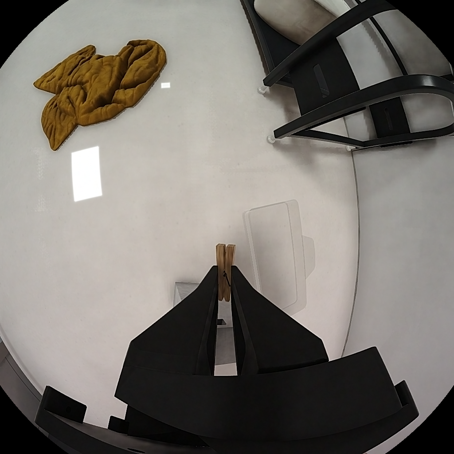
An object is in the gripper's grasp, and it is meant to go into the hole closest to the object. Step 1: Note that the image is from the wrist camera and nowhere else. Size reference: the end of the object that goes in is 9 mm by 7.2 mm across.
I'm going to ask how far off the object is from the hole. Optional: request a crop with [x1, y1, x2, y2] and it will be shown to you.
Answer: [170, 240, 280, 350]
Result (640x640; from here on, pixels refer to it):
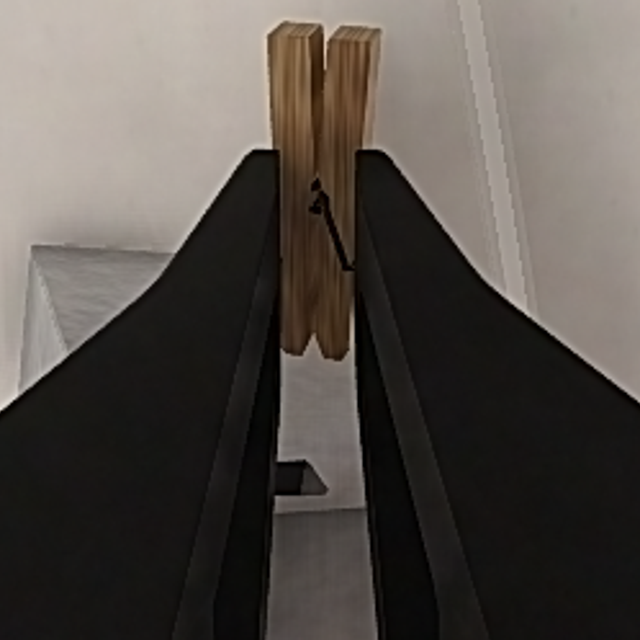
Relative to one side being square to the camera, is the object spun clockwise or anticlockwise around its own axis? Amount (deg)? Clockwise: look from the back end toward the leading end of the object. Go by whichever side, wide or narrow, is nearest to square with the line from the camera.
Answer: 12 degrees clockwise
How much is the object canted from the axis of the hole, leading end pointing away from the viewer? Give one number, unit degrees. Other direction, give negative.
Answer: 7
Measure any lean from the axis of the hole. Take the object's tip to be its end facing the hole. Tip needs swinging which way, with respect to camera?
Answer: Toward the camera.
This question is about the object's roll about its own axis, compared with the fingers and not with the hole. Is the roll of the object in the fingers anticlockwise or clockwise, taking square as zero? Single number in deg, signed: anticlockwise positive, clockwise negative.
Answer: -13
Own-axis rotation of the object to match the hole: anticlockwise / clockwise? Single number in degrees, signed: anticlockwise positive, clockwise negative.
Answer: 33
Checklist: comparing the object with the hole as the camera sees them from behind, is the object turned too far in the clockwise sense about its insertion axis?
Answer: Yes
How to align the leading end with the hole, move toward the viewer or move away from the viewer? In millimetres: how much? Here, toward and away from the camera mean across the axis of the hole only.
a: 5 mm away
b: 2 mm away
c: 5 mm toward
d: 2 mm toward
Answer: d
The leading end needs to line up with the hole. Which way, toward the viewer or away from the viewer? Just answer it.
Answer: Toward
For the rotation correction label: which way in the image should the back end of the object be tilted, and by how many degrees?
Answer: Right, 7°
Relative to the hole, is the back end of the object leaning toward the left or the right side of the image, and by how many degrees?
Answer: Toward the left side, 7 degrees
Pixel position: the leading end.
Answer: x=319, y=344
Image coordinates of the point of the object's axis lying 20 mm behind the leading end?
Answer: x=322, y=181
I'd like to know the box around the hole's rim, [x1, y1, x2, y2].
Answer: [230, 460, 328, 496]
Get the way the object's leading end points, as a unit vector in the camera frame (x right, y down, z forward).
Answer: [-0.02, 0.99, 0.14]
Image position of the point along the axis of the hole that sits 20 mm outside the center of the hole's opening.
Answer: x=305, y=327
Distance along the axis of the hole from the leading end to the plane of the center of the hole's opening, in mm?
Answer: 17 mm
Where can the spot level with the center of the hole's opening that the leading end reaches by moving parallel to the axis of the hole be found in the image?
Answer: x=296, y=474
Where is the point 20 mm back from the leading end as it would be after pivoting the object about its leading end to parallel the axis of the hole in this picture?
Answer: x=346, y=177
